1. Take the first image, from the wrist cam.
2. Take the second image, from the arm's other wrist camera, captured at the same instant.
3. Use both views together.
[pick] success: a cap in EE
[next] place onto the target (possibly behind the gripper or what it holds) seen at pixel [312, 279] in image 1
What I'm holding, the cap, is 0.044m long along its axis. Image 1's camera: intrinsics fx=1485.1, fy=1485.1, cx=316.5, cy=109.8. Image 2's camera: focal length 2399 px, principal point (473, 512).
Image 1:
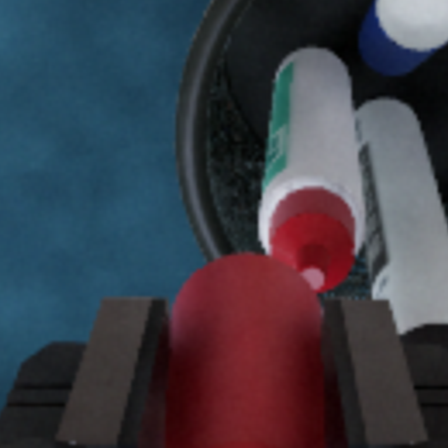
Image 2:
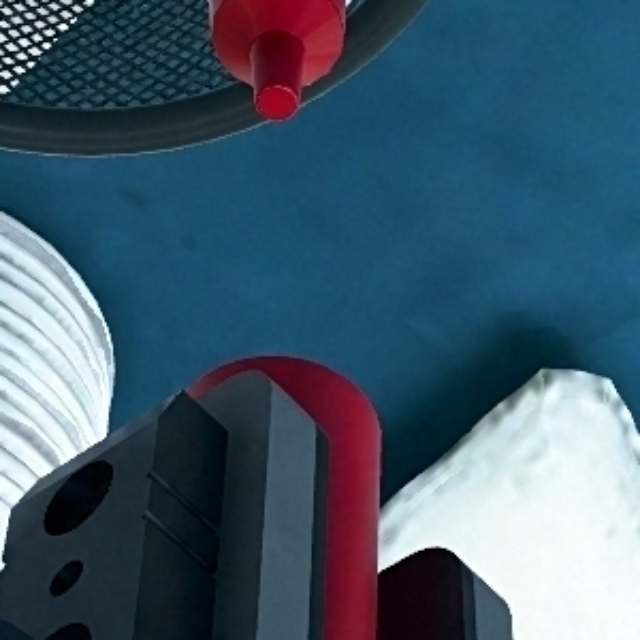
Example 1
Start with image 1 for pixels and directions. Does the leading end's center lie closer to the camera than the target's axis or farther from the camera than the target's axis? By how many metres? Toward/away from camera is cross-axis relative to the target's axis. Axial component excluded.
Closer, 0.0070 m

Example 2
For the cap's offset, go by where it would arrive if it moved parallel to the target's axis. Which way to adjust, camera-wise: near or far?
Far.

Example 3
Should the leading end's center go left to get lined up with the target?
No

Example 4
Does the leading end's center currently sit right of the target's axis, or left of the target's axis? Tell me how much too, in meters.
Left, 0.0084 m

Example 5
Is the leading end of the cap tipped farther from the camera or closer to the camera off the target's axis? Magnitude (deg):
Closer, 1 degree

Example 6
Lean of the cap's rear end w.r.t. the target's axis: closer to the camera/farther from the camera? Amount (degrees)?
Farther, 1 degree

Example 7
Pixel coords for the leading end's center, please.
(247, 324)

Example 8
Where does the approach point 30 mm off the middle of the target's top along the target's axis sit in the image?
(321, 366)

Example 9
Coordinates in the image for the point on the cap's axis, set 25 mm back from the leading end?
(245, 424)

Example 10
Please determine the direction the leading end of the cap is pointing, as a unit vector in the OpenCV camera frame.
[-0.04, -0.26, 0.97]

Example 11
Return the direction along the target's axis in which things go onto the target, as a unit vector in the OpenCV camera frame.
[-0.04, -0.23, 0.97]

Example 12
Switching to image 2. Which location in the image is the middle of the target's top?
(277, 103)

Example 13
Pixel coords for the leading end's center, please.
(274, 437)

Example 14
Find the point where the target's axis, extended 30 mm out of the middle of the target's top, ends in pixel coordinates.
(267, 309)

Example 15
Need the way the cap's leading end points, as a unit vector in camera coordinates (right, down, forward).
[-0.05, -0.67, 0.74]

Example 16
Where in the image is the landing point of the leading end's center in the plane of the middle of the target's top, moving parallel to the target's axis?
(284, 204)

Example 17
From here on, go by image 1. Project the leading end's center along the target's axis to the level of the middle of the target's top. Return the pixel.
(248, 233)
